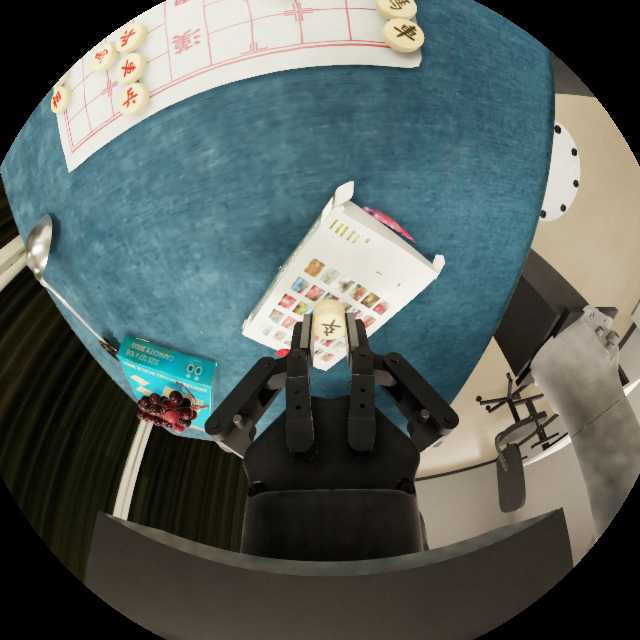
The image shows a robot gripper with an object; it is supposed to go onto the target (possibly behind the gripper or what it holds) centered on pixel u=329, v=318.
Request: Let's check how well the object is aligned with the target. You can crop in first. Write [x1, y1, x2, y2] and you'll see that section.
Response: [280, 270, 380, 370]
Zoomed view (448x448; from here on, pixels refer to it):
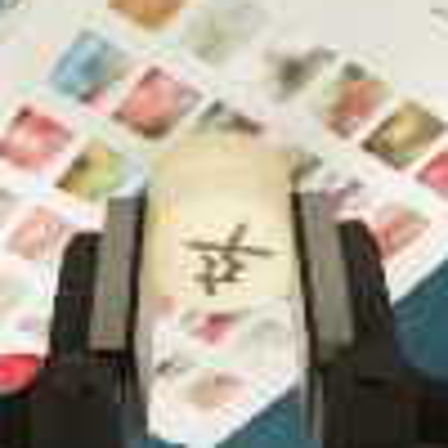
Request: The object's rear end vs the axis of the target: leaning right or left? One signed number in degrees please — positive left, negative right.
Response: 0
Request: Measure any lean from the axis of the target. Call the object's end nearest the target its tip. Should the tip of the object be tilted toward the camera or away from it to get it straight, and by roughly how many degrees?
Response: Toward the camera, 5°
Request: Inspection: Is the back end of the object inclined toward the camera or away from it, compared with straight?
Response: The back end is inclined 5° toward the camera.
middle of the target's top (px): [220, 218]
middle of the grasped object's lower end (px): [219, 223]
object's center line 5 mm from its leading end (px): [220, 240]
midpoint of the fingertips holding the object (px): [220, 262]
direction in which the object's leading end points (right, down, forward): [0.02, -0.60, 0.80]
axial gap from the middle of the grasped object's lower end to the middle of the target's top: 2.0 mm
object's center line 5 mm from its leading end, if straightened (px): [220, 242]
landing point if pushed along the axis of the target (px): [219, 215]
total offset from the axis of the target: 0.5 mm
